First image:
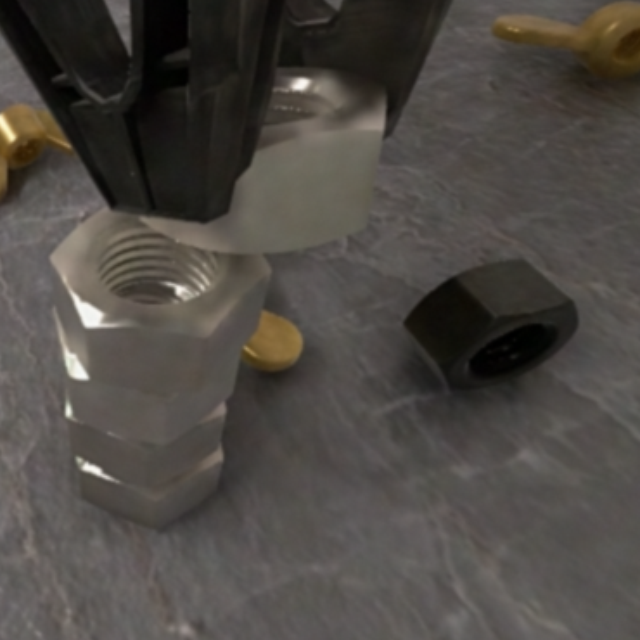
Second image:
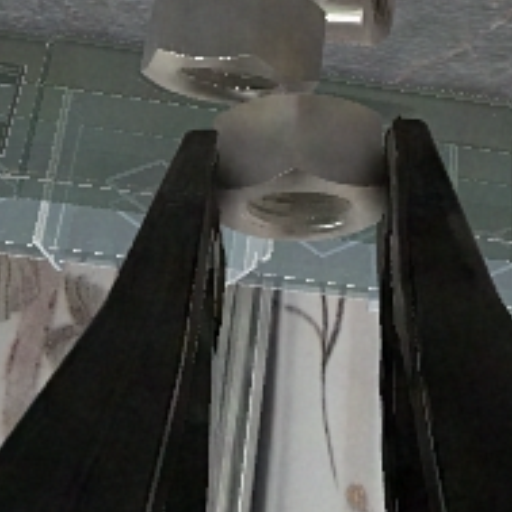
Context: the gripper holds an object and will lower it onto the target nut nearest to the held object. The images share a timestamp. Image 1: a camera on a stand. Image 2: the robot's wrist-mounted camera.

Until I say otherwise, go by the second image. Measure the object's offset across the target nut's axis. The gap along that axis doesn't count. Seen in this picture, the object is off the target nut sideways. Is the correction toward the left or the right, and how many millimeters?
Toward the left, 11 mm
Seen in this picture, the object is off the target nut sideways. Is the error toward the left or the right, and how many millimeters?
Toward the right, 11 mm
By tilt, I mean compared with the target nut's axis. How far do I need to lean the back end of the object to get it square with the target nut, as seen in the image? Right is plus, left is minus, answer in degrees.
-5.7°
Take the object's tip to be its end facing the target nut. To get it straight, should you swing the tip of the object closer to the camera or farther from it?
closer
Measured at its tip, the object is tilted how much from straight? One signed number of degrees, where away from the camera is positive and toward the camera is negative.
+11.9°
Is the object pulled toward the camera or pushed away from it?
pushed
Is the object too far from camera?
Yes
